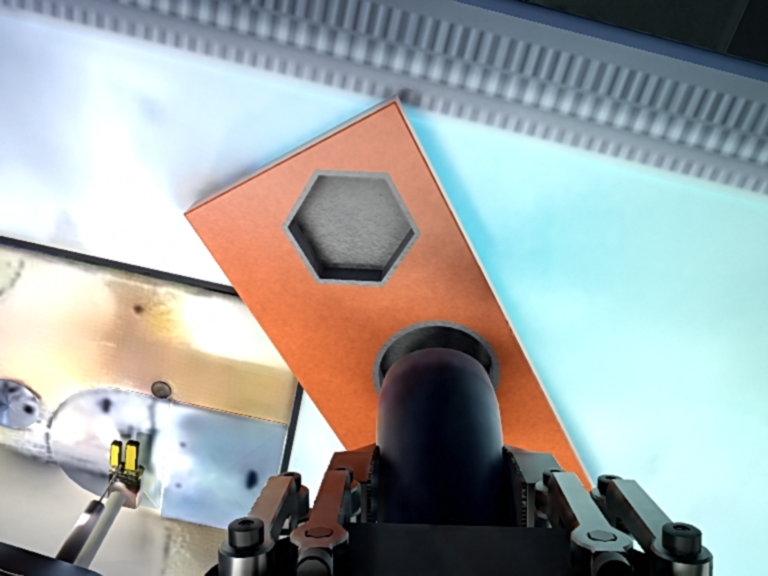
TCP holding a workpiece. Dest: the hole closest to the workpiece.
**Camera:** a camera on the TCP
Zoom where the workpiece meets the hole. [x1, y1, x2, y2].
[300, 250, 590, 540]
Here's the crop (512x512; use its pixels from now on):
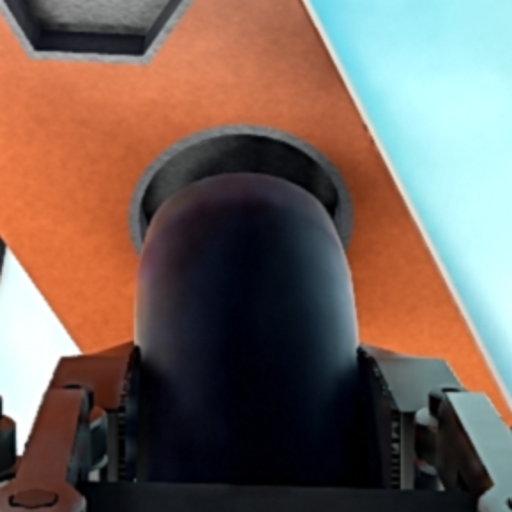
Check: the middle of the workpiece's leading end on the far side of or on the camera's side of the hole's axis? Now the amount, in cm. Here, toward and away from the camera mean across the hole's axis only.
0.29 cm to the far side
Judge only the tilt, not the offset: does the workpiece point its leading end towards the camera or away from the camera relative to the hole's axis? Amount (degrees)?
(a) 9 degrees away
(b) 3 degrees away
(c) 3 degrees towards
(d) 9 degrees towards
d
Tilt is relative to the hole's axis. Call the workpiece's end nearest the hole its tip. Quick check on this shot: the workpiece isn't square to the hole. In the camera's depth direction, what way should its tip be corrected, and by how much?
Away from the camera, 9°
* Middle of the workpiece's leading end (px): (240, 241)
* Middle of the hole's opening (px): (240, 222)
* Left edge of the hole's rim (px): (138, 226)
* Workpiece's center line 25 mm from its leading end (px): (245, 329)
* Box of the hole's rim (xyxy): [139, 134, 342, 304]
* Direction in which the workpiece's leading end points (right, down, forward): [0.03, -0.57, 0.82]
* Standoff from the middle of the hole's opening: 0.26 cm
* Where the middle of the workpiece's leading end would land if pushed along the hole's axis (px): (240, 234)
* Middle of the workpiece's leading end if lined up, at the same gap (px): (240, 229)
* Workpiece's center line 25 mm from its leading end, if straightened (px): (244, 314)
